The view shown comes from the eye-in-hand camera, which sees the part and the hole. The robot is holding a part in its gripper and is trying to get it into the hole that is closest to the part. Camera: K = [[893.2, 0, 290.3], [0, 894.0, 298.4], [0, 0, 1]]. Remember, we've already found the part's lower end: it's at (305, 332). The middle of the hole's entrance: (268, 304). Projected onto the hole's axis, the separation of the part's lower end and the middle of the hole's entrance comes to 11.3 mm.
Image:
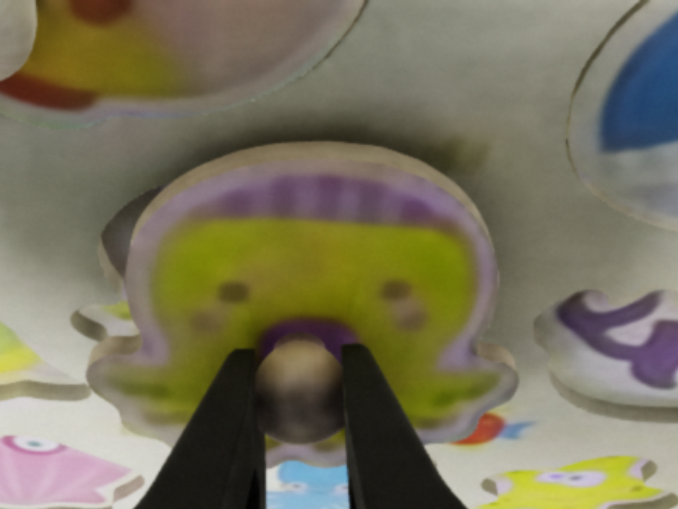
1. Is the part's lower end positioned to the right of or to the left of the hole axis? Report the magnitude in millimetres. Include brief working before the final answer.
Leading end at (305, 332), hole at (268, 304)
Gap along the axis ≈ 11.3 mm
Pushed straight in, it lands at (304, 263)
Its miss has a component of 36.2 px right
Scale that way ≈ 6.77 px/mm
Offset = 36.2 / 6.77 = 5.3 mm
Answer: 5.3 mm right
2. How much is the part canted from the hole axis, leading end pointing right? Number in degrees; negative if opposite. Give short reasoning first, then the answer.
Leading end at (305, 332)
10 mm back along its center line: (307, 387)
If it were straight, that would be at (307, 398)
The difference has a component of 0.3 px left
At about 7.77 px/mm, that's 0.3 / 7.77 = 0.0 mm
Its tail end leans asin(0.0 / 10) = 0° that way
Answer: 0
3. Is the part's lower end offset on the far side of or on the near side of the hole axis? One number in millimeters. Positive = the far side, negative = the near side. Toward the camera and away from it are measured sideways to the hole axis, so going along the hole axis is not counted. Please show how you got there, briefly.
Leading end at (305, 332), hole at (268, 304)
Gap along the axis ≈ 11.3 mm
Pushed straight in, it lands at (304, 263)
Its miss has a component of 40.3 px to the near side
Scale that way ≈ 3.75 px/mm
Offset = 40.3 / 3.75 = 10.7 mm
Answer: -10.7
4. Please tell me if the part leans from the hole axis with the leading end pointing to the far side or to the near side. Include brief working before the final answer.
If it were straight, the part would be seen about 60° from end-on
It's seen about 45° from end-on
Its tail end leans 60 - 45 = 15° to the near side, so its leading end points to the far side
Answer: Far side
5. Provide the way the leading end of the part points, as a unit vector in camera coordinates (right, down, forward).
[-0.01, -0.68, 0.73]
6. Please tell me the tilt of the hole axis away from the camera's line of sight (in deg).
58
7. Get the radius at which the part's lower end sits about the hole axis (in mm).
12.0
